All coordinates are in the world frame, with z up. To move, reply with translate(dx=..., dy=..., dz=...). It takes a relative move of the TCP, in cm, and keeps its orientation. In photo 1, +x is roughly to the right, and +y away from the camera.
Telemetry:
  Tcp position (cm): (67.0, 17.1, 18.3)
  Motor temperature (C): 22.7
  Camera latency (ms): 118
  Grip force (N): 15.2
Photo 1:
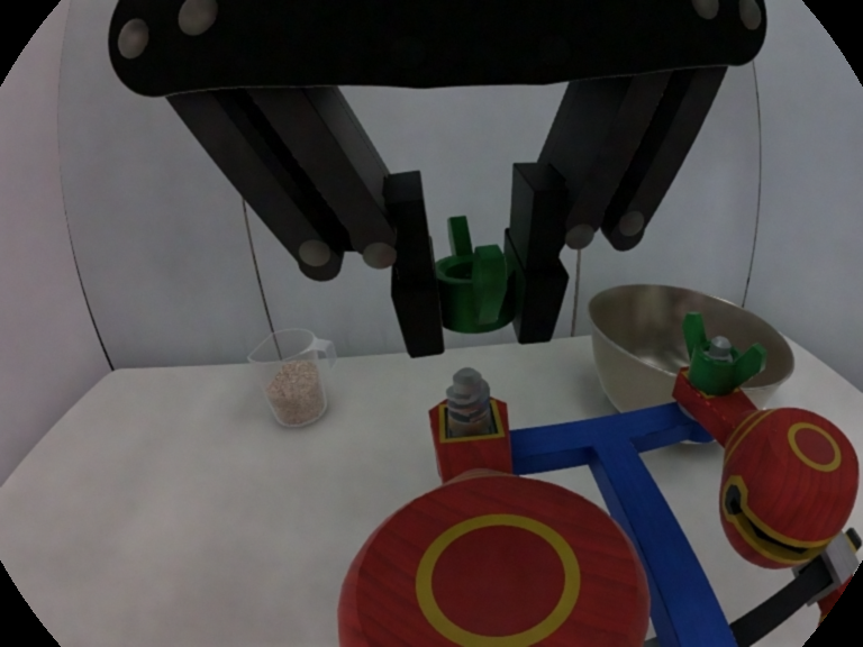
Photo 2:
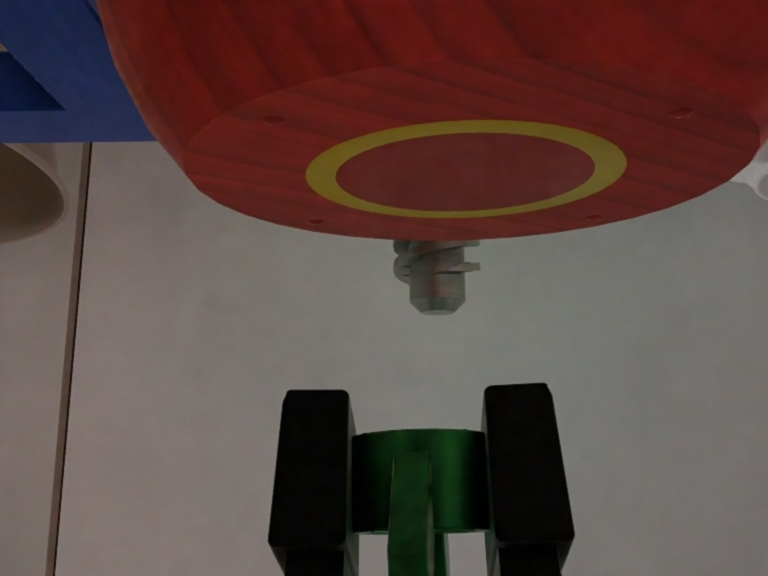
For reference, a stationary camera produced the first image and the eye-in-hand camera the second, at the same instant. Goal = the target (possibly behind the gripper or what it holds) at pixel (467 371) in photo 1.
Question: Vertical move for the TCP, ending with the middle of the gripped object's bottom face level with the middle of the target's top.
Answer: translate(dx=0.0, dy=0.0, dz=-1.5)
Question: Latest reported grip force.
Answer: 15.2 N
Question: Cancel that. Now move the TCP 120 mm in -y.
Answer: translate(dx=0.0, dy=-12.0, dz=0.0)
